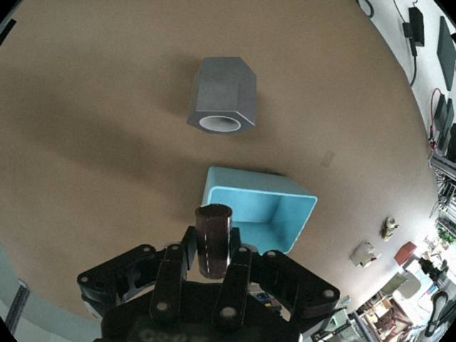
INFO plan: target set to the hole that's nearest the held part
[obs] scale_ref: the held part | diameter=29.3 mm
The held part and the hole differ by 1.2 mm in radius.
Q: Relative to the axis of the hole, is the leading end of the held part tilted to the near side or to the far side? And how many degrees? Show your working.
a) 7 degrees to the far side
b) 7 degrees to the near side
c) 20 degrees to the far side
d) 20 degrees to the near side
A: If it were straight, the held part would be seen about 95° from end-on
It's seen about 115° from end-on
Its tail end leans 115 - 95 = 20° to the far side, so its leading end points to the near side
So: d
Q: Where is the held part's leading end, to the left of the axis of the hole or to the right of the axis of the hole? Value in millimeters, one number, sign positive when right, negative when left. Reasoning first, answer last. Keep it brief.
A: Leading end at [213, 210], hole at [220, 124]
Gap along the axis ≈ 70.0 mm
Pushed straight in, it lands at [220, 122]
Its miss has a component of 0.5 px right
Scale that way ≈ 1.21 px/mm
Offset = 0.5 / 1.21 = 0.4 mm
So: 0.4
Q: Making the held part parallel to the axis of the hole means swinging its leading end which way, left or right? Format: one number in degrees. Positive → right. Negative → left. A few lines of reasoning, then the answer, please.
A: Leading end at [213, 210]
50 mm back along its center line: [214, 260]
If it were straight, that would be at [209, 271]
The difference has a component of 5.2 px right
At about 1.2 px/mm, that's 5.2 / 1.2 = 4.3 mm
Its tail end leans asin(4.3 / 50) = 5° that way, so its leading end points left
So: 5
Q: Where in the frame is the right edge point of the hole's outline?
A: [238, 126]
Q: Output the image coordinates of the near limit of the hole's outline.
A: [220, 116]
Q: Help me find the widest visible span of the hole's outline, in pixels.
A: 38
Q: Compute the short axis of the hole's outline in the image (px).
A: 14
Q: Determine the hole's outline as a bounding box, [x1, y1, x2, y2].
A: [201, 116, 239, 130]
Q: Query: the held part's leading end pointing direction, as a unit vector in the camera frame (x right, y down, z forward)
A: [0.01, -0.98, -0.22]
